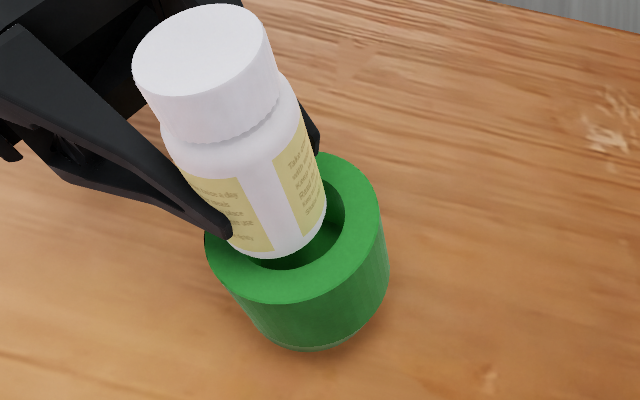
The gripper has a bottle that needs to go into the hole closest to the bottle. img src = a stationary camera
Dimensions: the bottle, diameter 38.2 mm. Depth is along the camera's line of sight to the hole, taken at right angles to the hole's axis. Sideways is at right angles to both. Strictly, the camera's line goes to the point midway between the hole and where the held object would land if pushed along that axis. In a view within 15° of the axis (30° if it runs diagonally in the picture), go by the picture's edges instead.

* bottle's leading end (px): (275, 215)
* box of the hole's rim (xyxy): [234, 173, 344, 270]
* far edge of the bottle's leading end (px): (258, 179)
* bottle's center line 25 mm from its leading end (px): (255, 172)
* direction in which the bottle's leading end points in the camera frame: [0.18, 0.55, 0.81]
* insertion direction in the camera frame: [0.19, 0.56, 0.80]
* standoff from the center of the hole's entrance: 1.5 mm
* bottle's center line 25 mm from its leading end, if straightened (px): (254, 172)
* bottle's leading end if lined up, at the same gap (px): (288, 216)
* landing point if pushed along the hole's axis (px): (276, 217)
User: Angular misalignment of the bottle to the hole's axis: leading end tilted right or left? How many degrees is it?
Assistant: 1 degree left
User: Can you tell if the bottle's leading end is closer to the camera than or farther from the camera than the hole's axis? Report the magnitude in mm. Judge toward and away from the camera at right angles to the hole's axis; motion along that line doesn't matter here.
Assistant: 3.1 mm farther
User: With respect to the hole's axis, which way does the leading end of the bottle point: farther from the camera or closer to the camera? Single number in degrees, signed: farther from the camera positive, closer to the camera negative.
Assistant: 1
